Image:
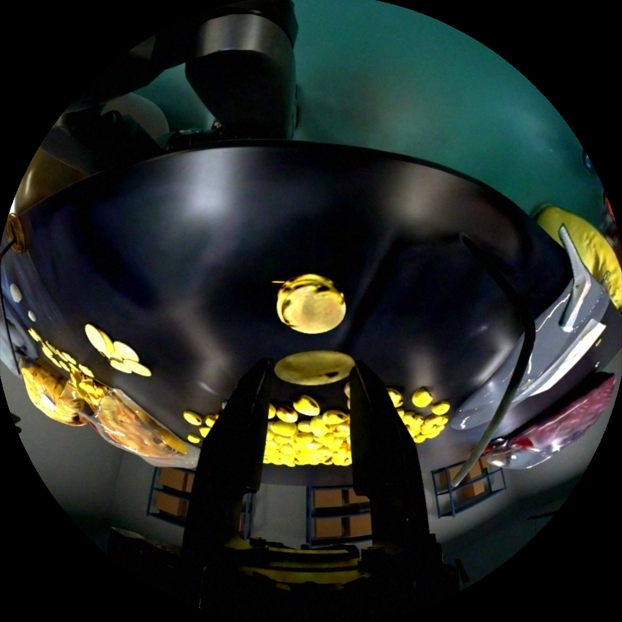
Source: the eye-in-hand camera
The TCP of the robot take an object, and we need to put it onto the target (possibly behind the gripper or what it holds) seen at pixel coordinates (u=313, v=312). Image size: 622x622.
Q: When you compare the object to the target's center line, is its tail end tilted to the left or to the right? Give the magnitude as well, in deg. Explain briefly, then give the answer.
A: Leading end at [314, 366]
10 mm back along its center line: [316, 389]
If it were straight, that would be at [314, 387]
The difference has a component of 1.4 px to the right
At about 2.58 px/mm, that's 1.4 / 2.58 = 0.5 mm
Its tail end leans asin(0.5 / 10) = 3° that way, so its leading end points to the left
Answer: Right, 3 degrees

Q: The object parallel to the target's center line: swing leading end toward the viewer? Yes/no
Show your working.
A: If it were straight, the object would be seen about 56° from end-on
It's seen about 67° from end-on
Its tail end leans 67 - 56 = 11° away from the viewer, so its leading end points toward the viewer
Answer: No
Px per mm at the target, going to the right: 1.9
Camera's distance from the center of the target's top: 11.4 cm
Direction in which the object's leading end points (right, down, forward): [-0.06, -0.80, 0.60]
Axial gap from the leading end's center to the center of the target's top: 33.4 mm
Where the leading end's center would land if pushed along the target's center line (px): [313, 312]
